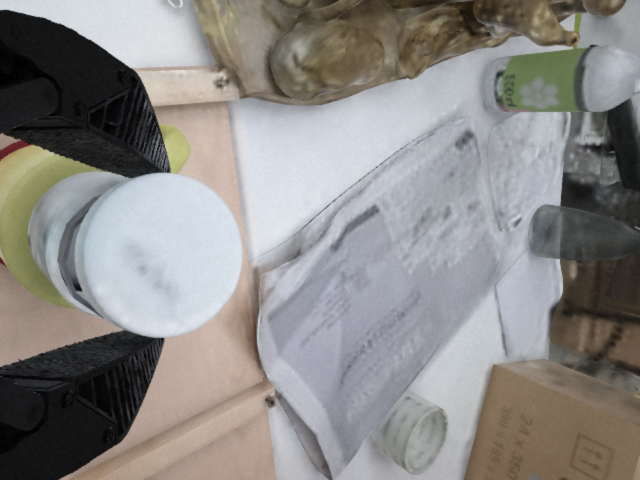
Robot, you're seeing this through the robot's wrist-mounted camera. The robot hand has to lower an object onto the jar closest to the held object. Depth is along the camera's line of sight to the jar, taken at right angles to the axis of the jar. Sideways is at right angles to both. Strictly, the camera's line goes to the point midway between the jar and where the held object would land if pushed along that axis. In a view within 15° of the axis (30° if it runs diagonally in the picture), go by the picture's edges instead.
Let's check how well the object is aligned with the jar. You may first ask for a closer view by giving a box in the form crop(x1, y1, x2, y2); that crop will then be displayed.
crop(0, 120, 280, 400)
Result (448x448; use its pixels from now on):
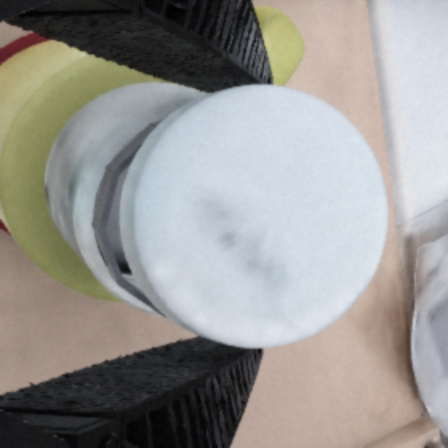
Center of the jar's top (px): x=219, y=218
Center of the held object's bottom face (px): x=257, y=215
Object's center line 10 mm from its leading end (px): x=276, y=215
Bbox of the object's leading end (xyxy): [119, 88, 368, 343]
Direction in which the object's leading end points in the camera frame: [-0.67, 0.01, 0.74]
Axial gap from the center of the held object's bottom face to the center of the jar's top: 14.3 mm
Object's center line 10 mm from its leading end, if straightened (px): x=275, y=225
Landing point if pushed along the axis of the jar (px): x=235, y=202
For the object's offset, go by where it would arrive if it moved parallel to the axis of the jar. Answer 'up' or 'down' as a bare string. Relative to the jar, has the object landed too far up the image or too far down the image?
up
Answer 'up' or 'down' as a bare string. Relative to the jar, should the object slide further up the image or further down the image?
down
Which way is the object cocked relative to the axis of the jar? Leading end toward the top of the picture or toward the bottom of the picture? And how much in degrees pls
11° down
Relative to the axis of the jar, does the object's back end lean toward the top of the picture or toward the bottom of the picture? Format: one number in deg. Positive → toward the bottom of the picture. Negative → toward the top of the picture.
-11
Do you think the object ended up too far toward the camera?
No
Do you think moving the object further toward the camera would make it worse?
No
